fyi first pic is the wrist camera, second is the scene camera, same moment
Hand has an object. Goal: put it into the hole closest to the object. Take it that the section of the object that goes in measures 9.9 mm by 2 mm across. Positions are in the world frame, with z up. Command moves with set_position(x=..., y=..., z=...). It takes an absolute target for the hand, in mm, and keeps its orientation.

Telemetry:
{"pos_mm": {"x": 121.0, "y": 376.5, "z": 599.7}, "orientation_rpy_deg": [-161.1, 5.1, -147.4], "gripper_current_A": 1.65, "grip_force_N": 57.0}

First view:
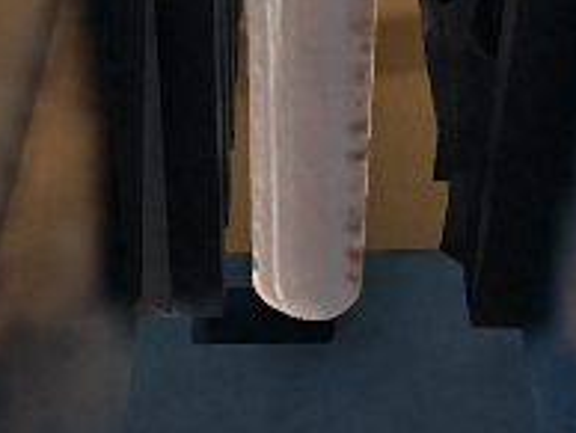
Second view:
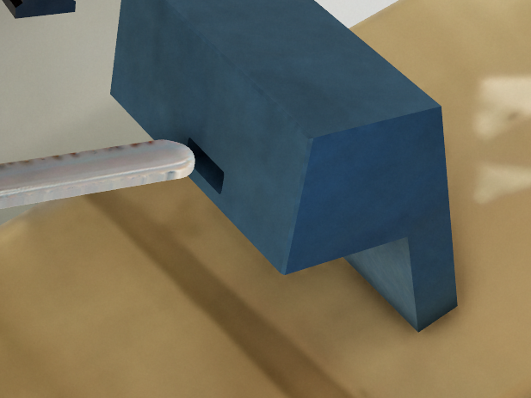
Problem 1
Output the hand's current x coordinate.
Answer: 121.0
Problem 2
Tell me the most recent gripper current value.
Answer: 1.65 A
